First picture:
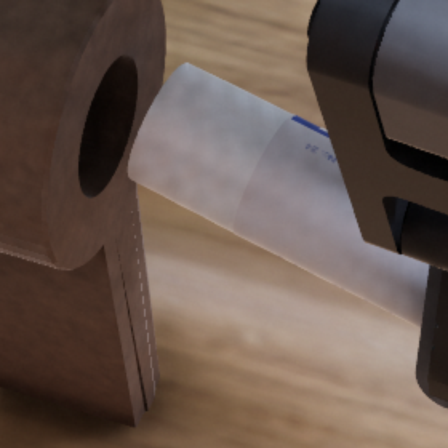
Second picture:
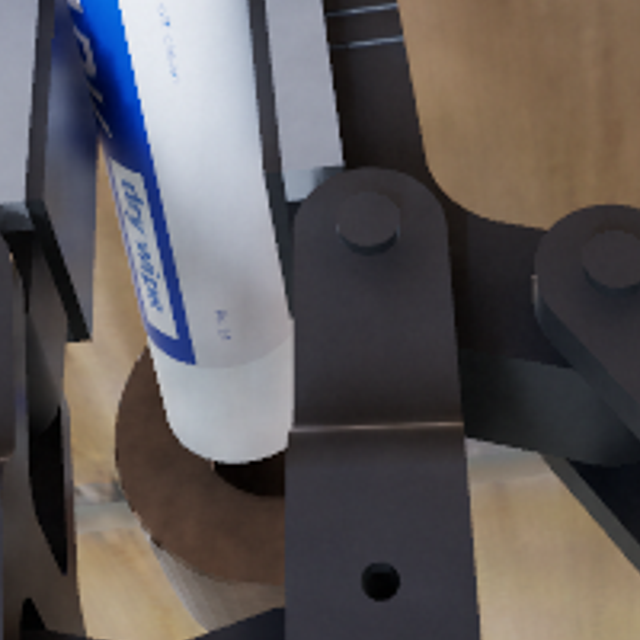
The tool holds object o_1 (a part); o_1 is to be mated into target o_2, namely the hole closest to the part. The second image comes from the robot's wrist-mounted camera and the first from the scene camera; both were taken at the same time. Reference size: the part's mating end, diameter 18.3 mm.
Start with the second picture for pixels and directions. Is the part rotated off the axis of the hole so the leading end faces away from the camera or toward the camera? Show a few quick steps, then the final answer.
If it were straight, the part would be seen about 29° from end-on
It's seen about 40° from end-on
Its rear end leans 40 - 29 = 11° away from the camera, so its leading end points toward the camera
Answer: Toward
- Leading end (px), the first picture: (158, 120)
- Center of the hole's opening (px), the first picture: (108, 126)
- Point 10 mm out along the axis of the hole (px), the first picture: (175, 145)
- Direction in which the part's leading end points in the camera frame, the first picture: [-0.89, -0.45, 0.07]
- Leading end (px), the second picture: (241, 400)
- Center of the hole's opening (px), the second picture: (279, 416)
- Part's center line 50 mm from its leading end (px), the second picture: (179, 82)
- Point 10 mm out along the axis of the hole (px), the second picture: (265, 376)
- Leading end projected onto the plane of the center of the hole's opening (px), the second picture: (250, 423)
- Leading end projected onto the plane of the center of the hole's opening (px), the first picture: (119, 109)
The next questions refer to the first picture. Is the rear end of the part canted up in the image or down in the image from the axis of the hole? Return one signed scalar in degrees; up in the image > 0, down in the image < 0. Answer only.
-11
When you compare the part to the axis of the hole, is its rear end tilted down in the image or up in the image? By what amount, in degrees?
Down, 11°
